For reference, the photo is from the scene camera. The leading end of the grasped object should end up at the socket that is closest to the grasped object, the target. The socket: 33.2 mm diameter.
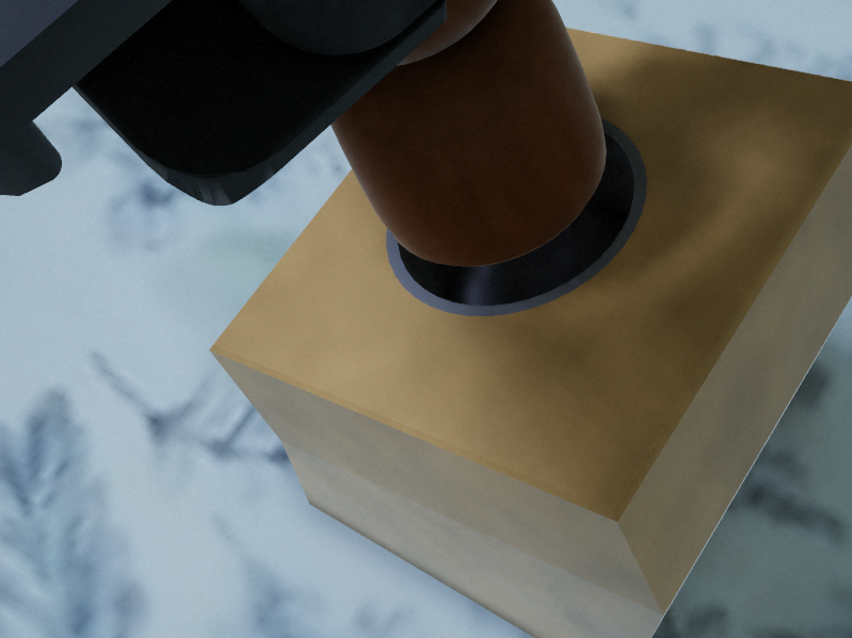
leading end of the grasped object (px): (497, 184)
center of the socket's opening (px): (513, 207)
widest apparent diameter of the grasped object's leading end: 226 px
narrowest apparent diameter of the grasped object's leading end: 153 px
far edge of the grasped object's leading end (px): (467, 118)
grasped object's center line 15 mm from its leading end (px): (460, 105)
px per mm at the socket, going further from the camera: 5.2
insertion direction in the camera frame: [0.33, 0.58, 0.75]
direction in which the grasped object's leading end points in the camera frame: [0.34, 0.58, 0.74]
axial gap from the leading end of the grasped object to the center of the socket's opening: 3 mm
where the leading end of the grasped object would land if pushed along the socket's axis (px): (505, 201)
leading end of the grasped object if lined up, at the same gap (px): (505, 190)
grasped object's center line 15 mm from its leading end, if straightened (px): (460, 105)

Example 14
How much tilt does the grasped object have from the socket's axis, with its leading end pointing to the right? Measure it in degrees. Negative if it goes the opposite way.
+0.3

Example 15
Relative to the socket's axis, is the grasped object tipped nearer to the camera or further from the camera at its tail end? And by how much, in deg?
0.2° further

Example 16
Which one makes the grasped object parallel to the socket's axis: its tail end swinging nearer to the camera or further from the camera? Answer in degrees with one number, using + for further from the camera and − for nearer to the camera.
-0.2

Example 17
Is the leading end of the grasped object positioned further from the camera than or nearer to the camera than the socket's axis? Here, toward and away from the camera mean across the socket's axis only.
further

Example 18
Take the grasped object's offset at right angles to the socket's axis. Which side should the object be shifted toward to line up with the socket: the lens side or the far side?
the lens side
